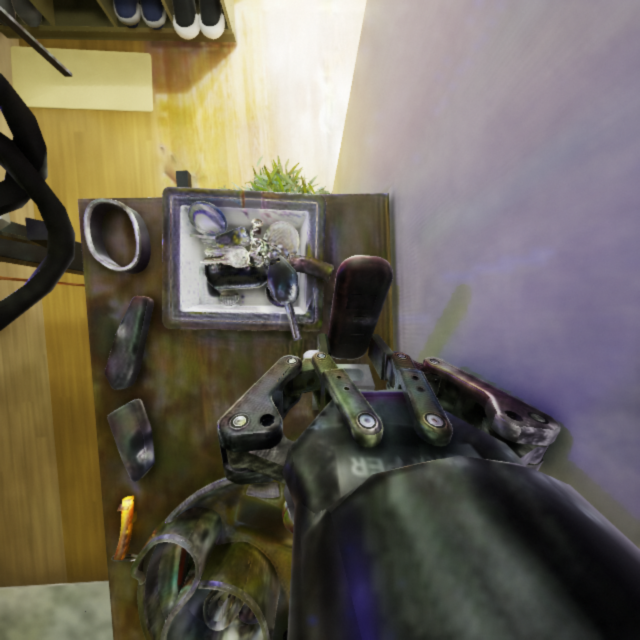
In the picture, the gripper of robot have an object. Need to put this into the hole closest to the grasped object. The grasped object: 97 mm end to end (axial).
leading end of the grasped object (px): [345, 355]
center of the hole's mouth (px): [344, 374]
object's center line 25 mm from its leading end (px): [349, 337]
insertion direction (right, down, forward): [-0.05, 0.82, 0.57]
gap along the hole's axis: 0.021 m
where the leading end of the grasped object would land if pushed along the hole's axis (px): [342, 371]

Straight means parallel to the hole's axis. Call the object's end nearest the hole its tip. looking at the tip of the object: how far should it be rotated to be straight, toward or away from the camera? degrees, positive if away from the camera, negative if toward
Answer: -8°

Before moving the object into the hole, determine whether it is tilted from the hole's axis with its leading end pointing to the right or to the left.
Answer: left

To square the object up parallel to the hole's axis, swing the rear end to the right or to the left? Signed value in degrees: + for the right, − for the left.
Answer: -2

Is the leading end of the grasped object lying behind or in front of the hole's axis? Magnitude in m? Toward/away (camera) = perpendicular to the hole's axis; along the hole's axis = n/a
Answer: 0.003 m behind

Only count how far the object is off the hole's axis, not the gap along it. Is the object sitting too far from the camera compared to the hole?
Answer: Yes
